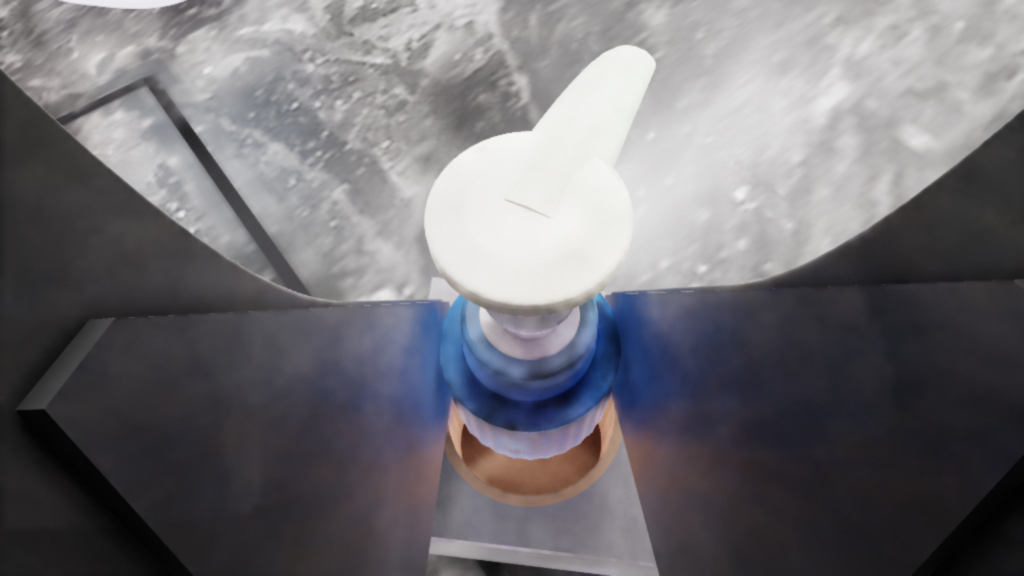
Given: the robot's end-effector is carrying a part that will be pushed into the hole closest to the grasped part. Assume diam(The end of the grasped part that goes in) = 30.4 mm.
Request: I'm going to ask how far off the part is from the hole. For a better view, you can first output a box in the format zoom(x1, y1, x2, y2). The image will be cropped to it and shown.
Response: zoom(250, 70, 740, 560)
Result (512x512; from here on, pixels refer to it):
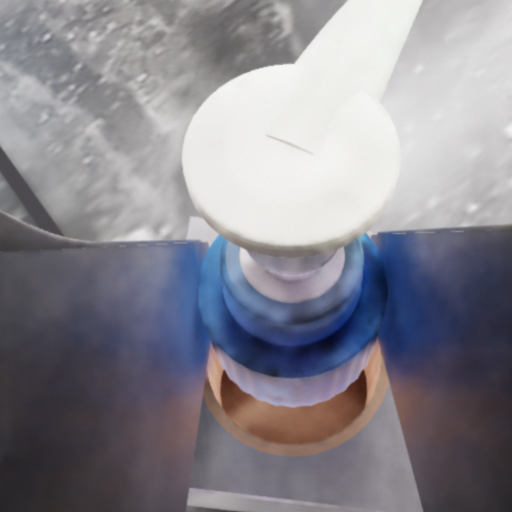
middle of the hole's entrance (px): [293, 353]
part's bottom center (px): [293, 325]
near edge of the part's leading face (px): [293, 409]
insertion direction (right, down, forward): [0.03, 0.47, 0.88]
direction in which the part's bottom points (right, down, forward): [0.03, 0.47, 0.88]
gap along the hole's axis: 0.8 cm
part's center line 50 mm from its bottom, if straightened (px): [294, 181]
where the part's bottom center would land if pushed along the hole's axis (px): [293, 339]

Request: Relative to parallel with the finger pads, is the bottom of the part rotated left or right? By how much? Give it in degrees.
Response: 0°

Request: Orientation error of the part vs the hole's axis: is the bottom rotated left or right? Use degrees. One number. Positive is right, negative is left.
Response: 0

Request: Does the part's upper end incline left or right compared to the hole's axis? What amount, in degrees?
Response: 0°

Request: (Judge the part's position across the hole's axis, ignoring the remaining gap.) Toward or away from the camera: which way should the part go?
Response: Toward the camera
